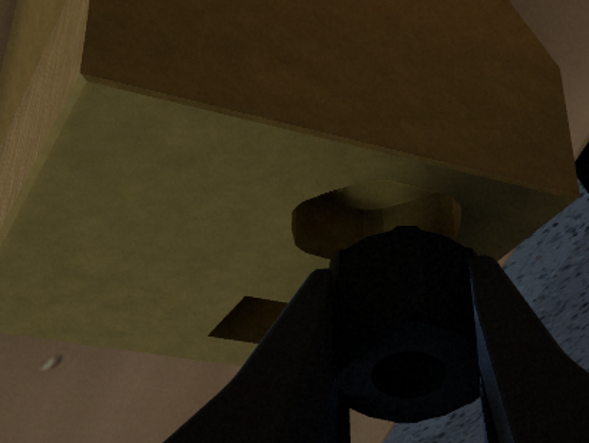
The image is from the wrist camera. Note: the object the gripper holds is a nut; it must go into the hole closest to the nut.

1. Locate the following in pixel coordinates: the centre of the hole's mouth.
(376, 226)
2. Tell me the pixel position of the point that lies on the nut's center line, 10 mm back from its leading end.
(407, 337)
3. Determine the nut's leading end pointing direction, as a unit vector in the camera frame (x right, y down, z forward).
[-0.05, -0.65, 0.76]
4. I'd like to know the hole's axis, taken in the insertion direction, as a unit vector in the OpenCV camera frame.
[-0.06, -0.83, 0.55]
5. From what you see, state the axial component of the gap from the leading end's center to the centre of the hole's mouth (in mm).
8.0
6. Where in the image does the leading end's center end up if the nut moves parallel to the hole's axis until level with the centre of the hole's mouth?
(401, 224)
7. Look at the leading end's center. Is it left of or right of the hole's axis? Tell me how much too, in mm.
3.4 mm right
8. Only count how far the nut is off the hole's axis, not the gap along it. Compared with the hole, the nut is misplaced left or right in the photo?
Right
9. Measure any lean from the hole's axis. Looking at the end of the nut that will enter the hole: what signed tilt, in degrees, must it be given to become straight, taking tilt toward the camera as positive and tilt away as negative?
16°
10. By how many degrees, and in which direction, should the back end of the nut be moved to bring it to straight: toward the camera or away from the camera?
16°, away from the camera
